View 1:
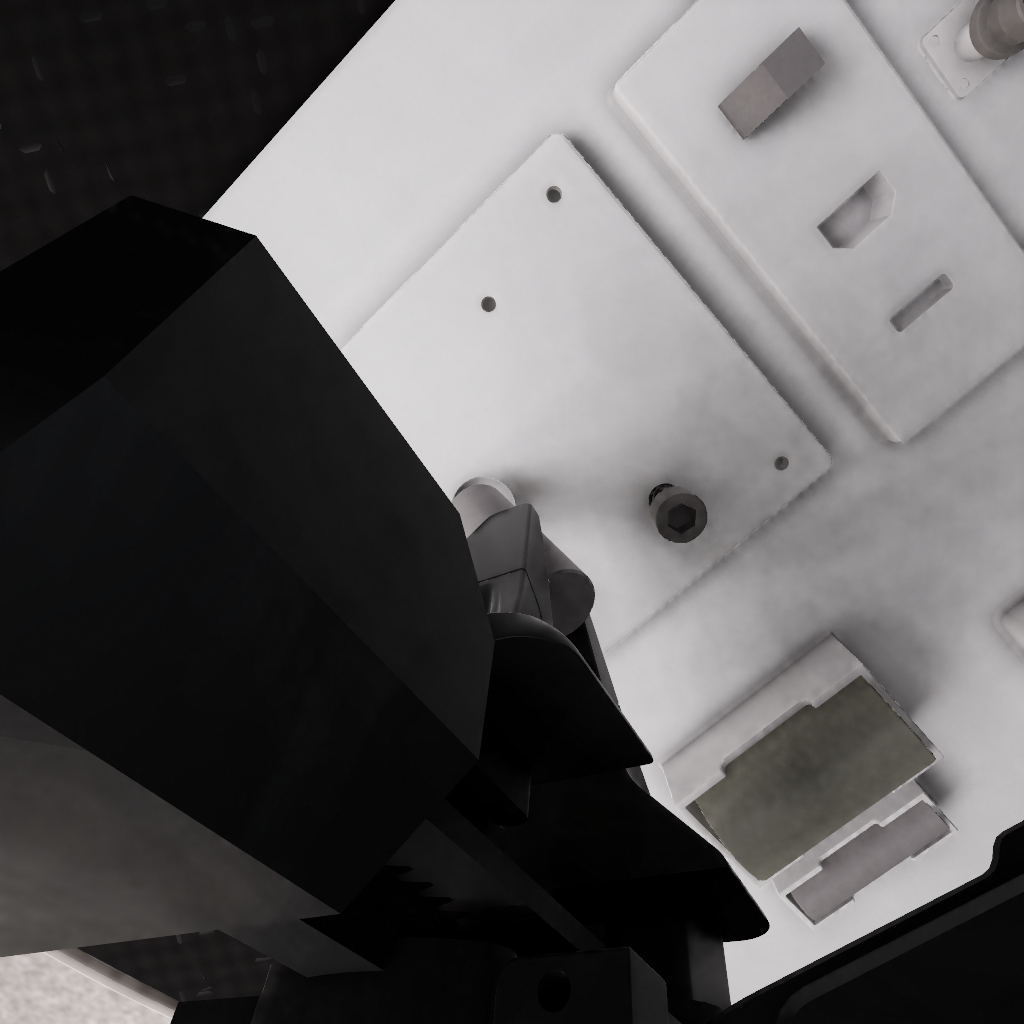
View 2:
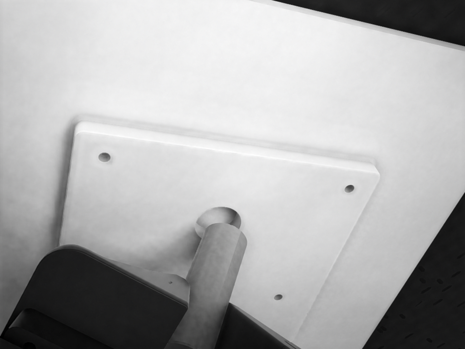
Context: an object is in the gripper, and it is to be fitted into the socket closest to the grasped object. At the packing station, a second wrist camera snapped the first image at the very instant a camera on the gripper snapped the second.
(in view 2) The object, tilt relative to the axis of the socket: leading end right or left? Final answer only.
Right

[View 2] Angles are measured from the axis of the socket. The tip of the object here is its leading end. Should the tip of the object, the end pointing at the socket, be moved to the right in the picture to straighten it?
No

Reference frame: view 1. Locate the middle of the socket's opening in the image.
(483, 508)

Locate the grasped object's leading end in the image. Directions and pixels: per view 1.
(476, 512)

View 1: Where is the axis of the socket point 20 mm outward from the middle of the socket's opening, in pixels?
(479, 528)

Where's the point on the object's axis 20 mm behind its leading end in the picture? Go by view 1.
(505, 544)

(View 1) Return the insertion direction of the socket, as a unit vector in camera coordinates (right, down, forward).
[0.01, -0.25, 0.97]

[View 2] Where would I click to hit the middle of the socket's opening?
(218, 224)

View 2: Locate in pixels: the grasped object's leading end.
(225, 237)

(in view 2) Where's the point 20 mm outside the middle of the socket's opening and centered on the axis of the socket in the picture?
(227, 263)

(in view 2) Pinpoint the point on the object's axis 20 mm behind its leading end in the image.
(210, 280)

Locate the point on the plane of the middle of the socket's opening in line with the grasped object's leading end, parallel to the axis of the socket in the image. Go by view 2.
(222, 224)

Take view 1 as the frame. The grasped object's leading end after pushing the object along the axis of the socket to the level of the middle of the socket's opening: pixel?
(478, 505)

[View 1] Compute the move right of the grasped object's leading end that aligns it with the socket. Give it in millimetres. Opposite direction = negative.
1.5

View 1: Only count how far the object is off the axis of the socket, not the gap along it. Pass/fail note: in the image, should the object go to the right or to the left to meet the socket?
To the right

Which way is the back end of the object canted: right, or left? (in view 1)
It's canted right.

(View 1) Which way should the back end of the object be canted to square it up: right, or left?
It should be canted left.

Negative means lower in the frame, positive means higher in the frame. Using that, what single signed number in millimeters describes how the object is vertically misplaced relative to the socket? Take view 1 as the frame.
+0.7 mm

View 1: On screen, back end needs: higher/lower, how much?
Higher, 9°

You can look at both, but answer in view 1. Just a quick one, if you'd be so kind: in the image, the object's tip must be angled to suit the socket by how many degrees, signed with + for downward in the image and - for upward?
+9°
